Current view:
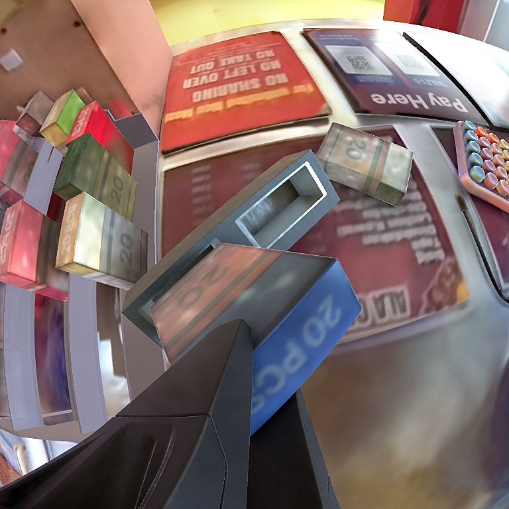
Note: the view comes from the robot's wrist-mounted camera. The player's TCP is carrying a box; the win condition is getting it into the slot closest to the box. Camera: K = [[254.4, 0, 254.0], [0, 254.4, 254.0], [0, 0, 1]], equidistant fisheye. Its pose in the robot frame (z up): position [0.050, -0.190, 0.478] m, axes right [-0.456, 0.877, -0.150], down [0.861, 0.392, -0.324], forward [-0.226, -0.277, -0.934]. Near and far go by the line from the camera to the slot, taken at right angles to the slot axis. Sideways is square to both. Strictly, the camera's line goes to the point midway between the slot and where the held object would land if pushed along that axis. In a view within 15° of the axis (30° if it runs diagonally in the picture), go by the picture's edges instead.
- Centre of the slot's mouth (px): (190, 290)
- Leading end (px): (198, 289)
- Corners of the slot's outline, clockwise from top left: (141, 308), (213, 242), (239, 272), (170, 335)
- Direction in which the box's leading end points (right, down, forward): [-0.48, -0.09, 0.87]
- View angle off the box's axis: 20.6 degrees
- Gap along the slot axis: 6.3 mm
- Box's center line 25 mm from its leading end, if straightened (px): (207, 306)
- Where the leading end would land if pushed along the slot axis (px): (196, 285)
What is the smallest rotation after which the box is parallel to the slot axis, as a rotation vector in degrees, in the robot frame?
[2, 6, -6]
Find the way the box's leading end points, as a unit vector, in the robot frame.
[-0.06, -0.70, -0.71]
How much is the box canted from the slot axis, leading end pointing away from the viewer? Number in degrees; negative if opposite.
2.4
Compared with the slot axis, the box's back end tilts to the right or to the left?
Right
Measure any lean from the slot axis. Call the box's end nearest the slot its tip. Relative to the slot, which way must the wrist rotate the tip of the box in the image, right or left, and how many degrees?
Right, 7.9 degrees
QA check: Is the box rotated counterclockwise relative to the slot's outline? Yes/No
No
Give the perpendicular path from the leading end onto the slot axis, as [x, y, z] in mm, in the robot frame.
[3.9, -1.6, 0.4]
